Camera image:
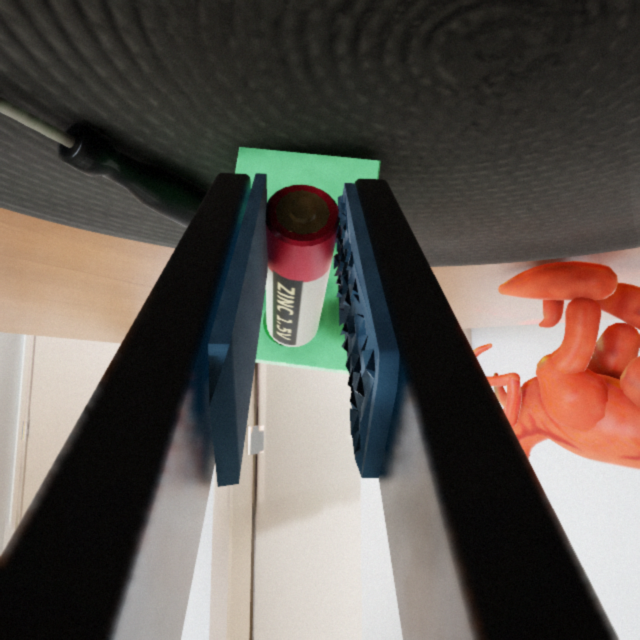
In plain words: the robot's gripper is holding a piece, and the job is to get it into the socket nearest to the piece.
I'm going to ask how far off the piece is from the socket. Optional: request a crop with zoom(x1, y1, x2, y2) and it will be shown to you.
zoom(200, 190, 400, 390)
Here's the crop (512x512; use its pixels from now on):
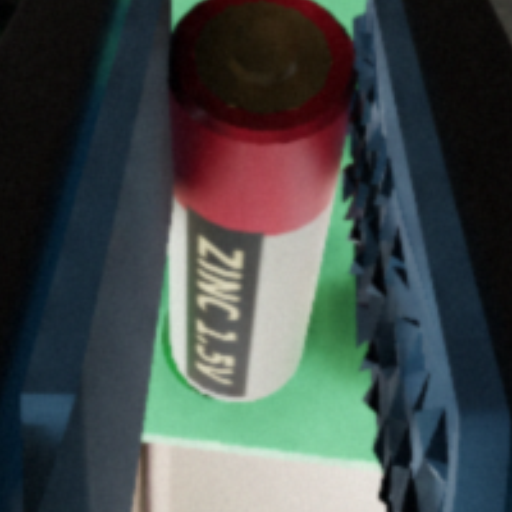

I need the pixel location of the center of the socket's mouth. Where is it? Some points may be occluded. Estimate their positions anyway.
[224, 335]

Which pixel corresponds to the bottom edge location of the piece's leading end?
[237, 406]

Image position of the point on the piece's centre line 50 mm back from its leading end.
[263, 51]

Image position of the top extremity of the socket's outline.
[225, 272]

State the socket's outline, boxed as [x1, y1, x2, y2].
[160, 272, 289, 399]

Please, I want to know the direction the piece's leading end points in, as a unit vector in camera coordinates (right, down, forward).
[-0.09, 0.43, 0.90]

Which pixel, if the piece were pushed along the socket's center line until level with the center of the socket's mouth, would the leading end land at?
[246, 356]

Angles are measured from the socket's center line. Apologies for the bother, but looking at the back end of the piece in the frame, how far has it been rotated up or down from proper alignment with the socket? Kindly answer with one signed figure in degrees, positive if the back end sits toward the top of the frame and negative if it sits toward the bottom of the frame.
+17°

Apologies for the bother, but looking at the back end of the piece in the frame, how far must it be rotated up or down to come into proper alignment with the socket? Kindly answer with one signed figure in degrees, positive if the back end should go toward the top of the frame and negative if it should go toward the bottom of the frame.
-17°

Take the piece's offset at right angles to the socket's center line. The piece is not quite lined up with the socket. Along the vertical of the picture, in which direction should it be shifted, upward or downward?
Upward

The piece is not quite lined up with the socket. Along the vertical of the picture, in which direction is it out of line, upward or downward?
Downward

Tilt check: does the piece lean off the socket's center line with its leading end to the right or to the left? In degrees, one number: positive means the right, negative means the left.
-8
